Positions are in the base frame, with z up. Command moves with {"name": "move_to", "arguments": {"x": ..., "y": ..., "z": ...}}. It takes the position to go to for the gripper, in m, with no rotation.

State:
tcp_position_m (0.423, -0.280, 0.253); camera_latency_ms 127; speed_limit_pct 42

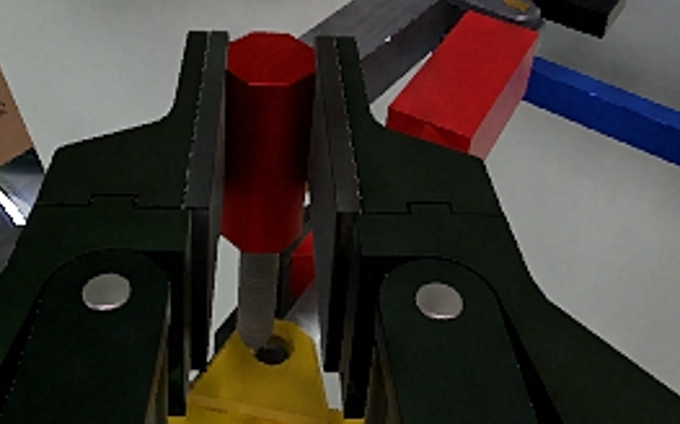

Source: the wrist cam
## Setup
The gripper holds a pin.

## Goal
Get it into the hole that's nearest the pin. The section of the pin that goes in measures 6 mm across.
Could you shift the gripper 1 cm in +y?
{"name": "move_to", "arguments": {"x": 0.423, "y": -0.270, "z": 0.253}}
